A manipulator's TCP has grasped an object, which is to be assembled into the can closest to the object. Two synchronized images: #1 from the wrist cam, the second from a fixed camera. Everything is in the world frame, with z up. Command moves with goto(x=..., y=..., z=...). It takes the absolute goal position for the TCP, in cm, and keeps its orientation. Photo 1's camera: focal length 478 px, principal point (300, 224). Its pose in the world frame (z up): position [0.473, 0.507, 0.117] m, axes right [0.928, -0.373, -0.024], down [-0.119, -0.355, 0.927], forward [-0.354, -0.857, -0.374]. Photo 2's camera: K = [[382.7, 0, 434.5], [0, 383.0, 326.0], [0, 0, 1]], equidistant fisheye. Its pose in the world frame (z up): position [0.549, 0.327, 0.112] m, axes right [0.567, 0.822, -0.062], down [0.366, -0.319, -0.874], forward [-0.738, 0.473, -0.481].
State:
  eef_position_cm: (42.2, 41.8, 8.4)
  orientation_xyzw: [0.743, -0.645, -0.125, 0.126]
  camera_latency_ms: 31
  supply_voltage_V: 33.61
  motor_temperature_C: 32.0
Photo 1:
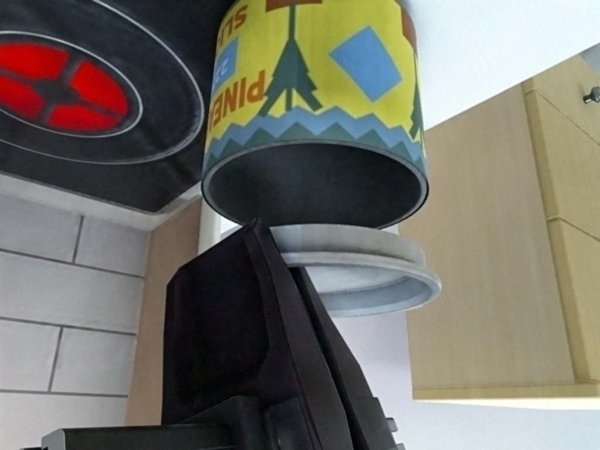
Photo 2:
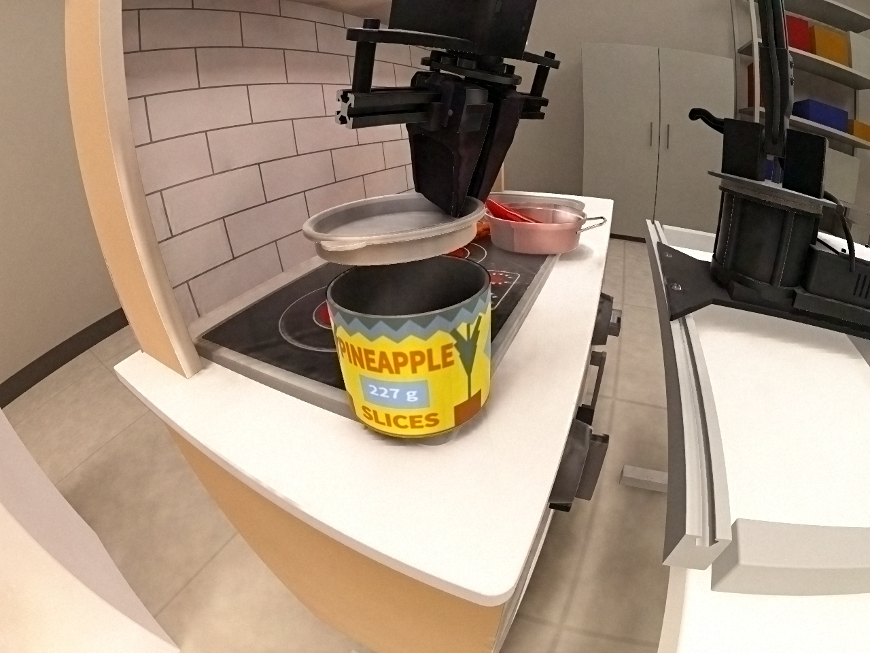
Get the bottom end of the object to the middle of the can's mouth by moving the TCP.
goto(x=42.2, y=42.1, z=6.6)

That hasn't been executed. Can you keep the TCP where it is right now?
goto(x=42.2, y=41.8, z=8.4)

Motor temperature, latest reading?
32.0 C
